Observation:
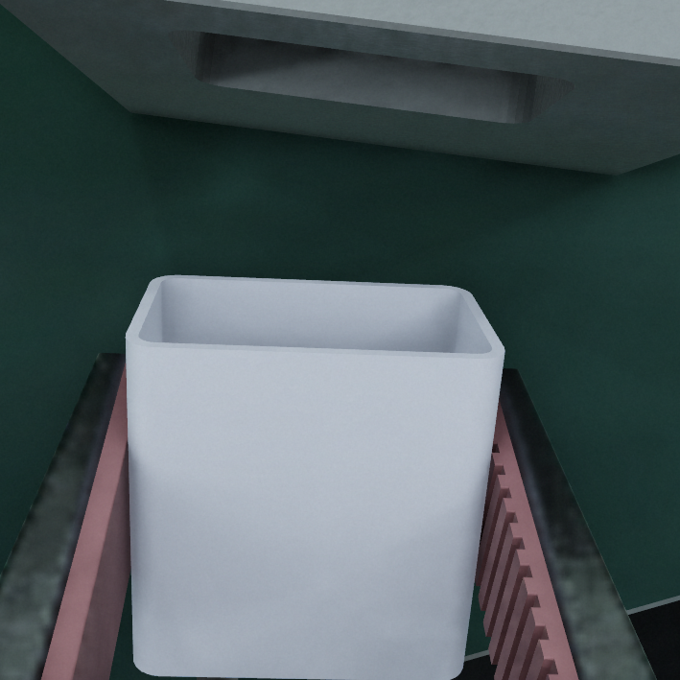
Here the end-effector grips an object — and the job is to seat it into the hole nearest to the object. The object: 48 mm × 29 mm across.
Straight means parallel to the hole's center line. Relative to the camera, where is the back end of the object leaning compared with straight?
Away from the camera

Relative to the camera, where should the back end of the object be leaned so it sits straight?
Toward the camera

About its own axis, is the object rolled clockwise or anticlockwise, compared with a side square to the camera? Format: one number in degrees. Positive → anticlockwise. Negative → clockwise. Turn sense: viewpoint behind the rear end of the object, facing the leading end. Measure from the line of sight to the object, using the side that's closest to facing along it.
-3

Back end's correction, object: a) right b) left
b

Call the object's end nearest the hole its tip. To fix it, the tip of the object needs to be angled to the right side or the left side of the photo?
It needs to be angled to the right side.

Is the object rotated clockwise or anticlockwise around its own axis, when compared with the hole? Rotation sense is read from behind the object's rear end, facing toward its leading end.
Clockwise

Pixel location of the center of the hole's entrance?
(366, 82)

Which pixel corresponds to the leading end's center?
(314, 312)

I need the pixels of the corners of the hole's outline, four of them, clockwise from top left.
(161, 26), (584, 81), (524, 125), (198, 83)

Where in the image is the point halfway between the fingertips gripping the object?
(307, 408)

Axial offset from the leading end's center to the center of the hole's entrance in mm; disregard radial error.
32.1 mm

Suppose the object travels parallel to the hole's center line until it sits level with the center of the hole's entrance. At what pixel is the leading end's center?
(344, 79)

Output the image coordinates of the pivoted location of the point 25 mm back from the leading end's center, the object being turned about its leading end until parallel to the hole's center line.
(291, 490)

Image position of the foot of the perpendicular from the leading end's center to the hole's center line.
(335, 315)

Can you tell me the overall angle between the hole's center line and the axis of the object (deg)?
18°
